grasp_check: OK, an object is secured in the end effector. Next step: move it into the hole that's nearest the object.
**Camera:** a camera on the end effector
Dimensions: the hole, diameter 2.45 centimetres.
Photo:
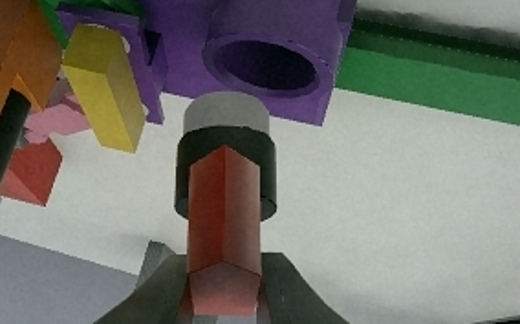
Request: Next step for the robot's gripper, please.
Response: Swing the object's back end 13.1 deg to the left and 5.3 deg further from the camera, pivoting on its leading end. Shift the object 7.0 mm to the right. Then slide it straight in.
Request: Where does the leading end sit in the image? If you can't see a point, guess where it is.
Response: (226, 109)
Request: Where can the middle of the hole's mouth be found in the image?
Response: (266, 71)
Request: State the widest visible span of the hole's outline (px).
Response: 105
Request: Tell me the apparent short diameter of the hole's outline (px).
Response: 50
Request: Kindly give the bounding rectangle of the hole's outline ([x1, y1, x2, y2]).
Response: [215, 42, 318, 96]
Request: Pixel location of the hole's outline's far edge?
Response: (258, 93)
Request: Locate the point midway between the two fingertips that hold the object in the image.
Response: (224, 236)
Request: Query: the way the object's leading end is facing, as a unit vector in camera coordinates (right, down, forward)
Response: [0.04, -0.91, 0.42]
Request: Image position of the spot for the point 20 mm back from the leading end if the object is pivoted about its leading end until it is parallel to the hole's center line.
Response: (205, 183)
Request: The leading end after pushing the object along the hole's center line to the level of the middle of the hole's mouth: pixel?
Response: (238, 65)
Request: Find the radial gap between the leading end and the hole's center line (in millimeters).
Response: 7.0
